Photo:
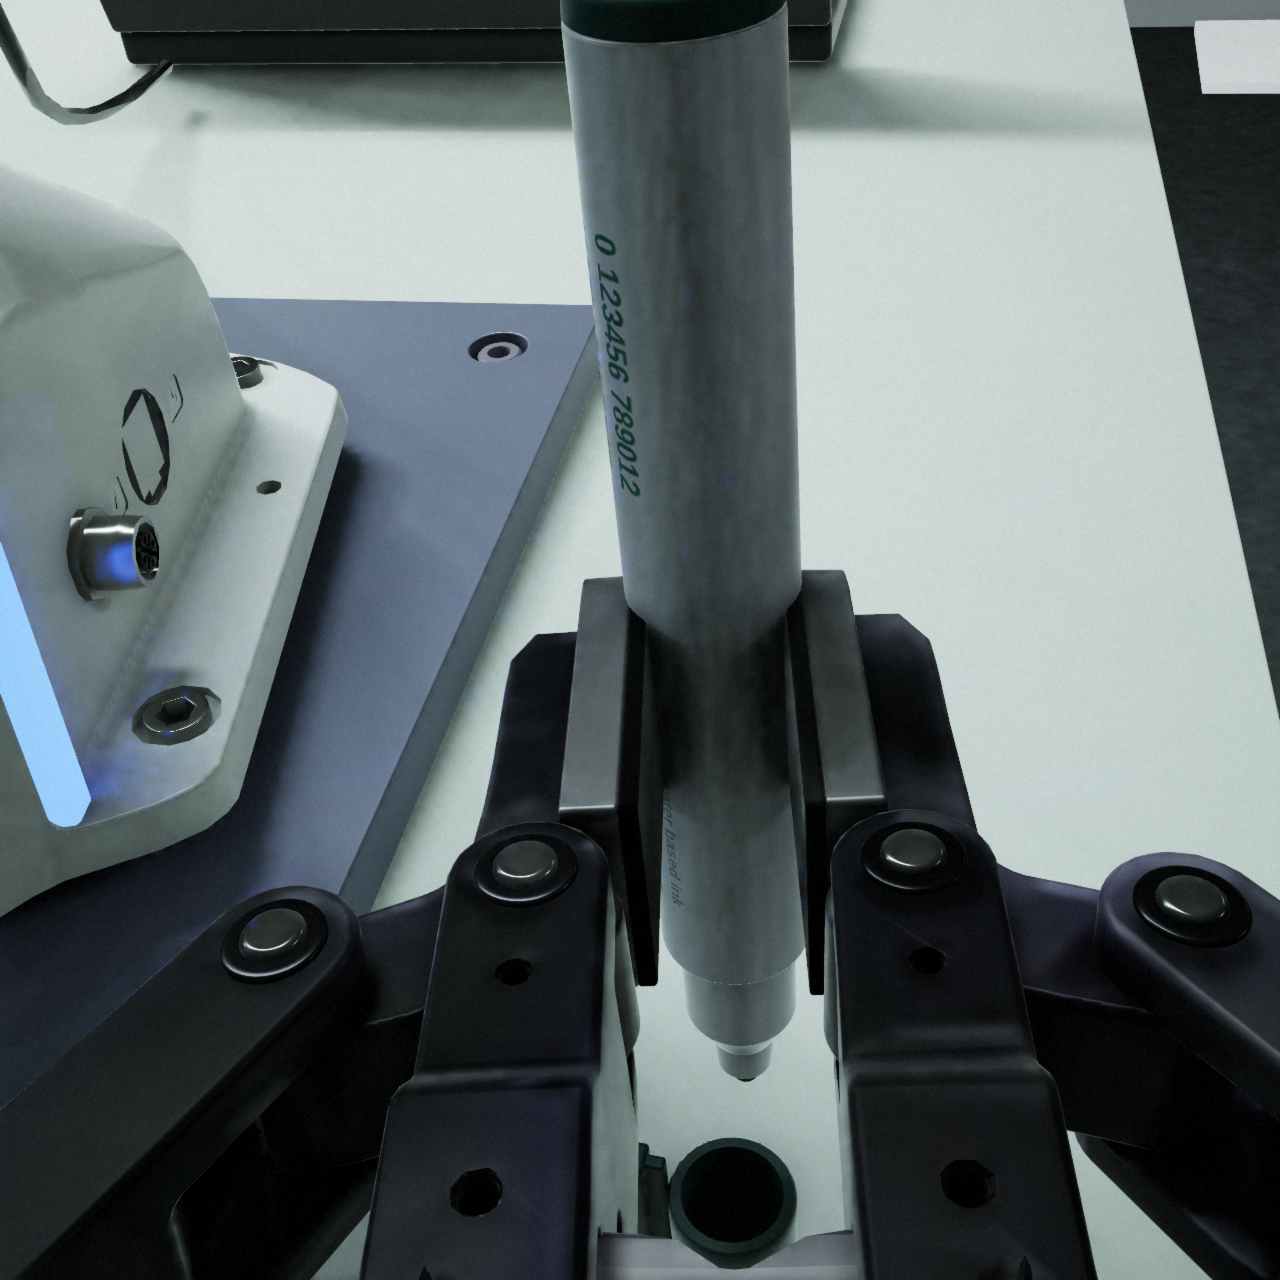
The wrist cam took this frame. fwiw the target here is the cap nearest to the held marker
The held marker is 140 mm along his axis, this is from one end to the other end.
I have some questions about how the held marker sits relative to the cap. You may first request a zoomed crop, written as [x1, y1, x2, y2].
[510, 770, 1020, 1280]
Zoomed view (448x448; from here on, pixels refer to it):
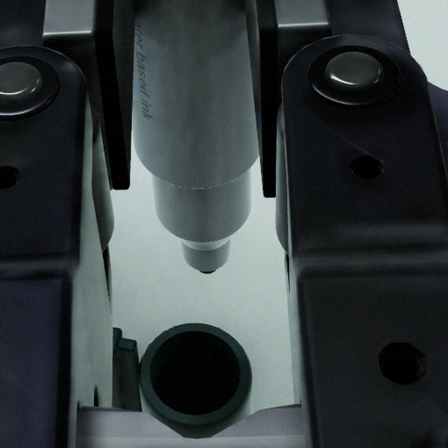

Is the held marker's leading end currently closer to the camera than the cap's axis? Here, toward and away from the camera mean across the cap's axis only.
no

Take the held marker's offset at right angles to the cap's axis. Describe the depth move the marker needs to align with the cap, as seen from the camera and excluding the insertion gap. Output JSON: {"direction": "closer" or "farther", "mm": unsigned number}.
{"direction": "closer", "mm": 6.6}

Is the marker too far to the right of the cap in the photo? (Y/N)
Y

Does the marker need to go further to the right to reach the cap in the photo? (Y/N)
N

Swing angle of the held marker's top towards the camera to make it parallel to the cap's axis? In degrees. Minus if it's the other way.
+0.8

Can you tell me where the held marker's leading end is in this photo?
(207, 267)

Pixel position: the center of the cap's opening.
(194, 372)

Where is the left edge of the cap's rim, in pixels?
(149, 374)

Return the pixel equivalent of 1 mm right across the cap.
6.5

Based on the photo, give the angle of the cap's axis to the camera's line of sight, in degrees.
29.6°

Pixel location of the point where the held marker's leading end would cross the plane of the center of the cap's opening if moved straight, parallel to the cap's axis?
(211, 331)

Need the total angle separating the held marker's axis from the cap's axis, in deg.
0.8°
